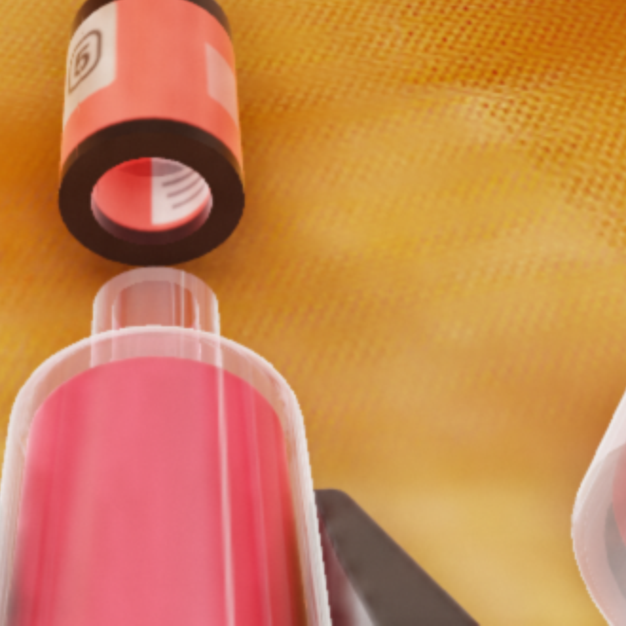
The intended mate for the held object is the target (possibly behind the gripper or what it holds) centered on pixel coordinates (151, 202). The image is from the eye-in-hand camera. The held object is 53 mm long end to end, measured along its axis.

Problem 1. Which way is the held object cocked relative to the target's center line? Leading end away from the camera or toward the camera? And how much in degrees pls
0°
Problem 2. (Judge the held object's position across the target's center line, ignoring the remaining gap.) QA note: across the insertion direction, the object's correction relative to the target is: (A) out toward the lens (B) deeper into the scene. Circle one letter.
B
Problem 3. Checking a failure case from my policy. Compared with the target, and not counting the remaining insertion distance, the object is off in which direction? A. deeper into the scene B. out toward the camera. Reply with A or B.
B
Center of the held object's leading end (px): [155, 309]
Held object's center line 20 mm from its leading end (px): [156, 473]
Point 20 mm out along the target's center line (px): [152, 336]
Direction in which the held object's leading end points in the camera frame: [0.01, -0.67, 0.74]
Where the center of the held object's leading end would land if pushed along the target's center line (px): [154, 193]
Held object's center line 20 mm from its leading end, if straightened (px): [156, 473]
